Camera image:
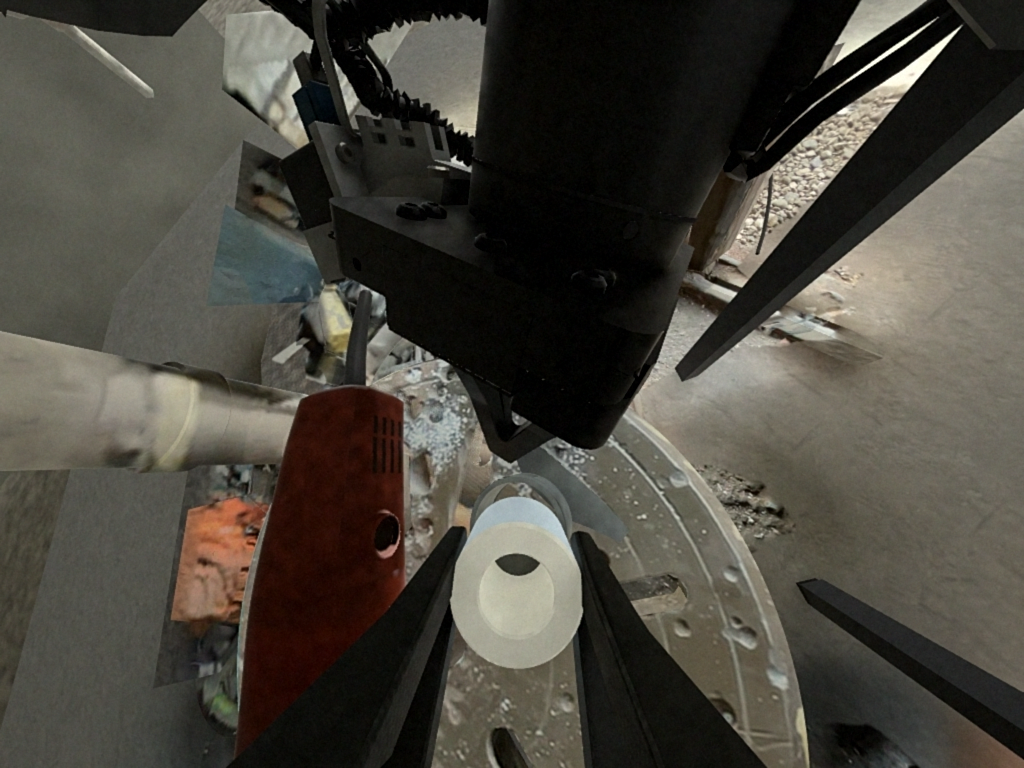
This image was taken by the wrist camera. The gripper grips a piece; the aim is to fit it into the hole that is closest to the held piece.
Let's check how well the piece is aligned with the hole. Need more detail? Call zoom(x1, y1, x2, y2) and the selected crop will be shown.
zoom(430, 460, 640, 670)
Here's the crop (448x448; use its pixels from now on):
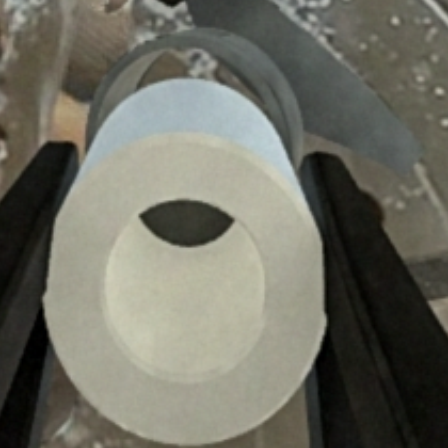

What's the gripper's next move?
Swing the piece's tail end 14 deg left and 5 deg toward the top of the picture, pivoting on its leading end. Move the piece 3 mm left and 4 mm toward the top of the picture. Then slide it straight in.
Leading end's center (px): (187,182)
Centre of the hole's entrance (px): (182,146)
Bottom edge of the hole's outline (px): (182,254)
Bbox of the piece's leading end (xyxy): [86, 76, 288, 293]
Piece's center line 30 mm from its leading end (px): (184,278)
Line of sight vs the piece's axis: 20 deg
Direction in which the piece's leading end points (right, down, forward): [0.03, 0.15, 0.99]
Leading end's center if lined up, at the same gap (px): (170,157)
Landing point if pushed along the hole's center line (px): (199,169)
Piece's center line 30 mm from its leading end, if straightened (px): (125,250)
